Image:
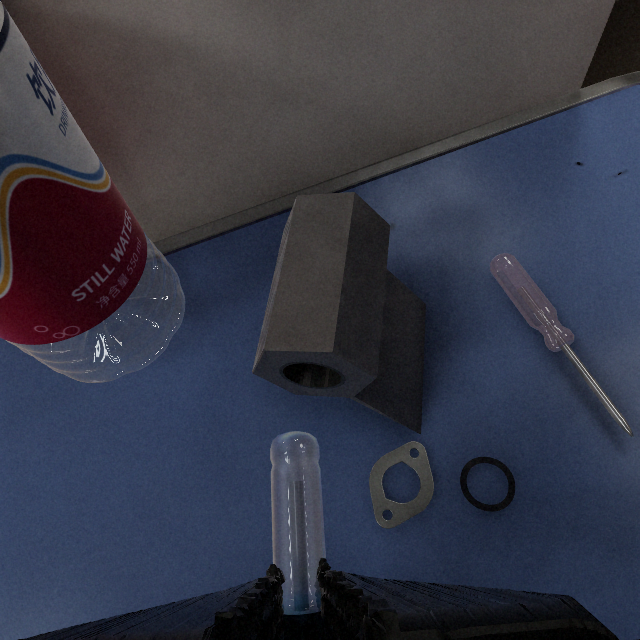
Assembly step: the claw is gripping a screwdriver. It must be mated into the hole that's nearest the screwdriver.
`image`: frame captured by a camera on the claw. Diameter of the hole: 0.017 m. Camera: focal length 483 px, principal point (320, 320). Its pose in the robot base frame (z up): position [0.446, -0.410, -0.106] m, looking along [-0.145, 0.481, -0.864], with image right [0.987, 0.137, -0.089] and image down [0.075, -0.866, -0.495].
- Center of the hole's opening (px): (312, 376)
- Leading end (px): (294, 431)
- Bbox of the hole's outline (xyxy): [282, 363, 341, 387]
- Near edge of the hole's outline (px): (314, 364)
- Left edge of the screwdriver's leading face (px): (274, 433)
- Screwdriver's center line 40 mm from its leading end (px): (301, 613)
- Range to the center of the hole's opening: 14.0 cm
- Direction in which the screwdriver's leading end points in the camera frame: [-0.06, -0.93, 0.37]
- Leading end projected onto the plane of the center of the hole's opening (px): (305, 364)
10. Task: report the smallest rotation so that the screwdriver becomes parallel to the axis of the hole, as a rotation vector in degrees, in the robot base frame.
[-8, 0, -11]
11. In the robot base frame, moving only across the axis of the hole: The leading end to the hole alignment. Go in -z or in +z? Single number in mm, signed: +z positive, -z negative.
-7.9
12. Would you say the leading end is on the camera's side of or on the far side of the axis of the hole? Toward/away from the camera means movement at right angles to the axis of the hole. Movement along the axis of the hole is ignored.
Camera's side
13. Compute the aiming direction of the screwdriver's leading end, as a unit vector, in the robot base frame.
[-0.19, 0.97, 0.14]
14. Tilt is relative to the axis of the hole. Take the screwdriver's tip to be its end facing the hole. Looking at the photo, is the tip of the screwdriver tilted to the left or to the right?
To the left.
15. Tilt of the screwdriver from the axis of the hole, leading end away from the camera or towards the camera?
Towards
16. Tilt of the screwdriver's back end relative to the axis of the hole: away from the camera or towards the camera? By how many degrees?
Away, 6.3°
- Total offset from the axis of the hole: 7.9 mm
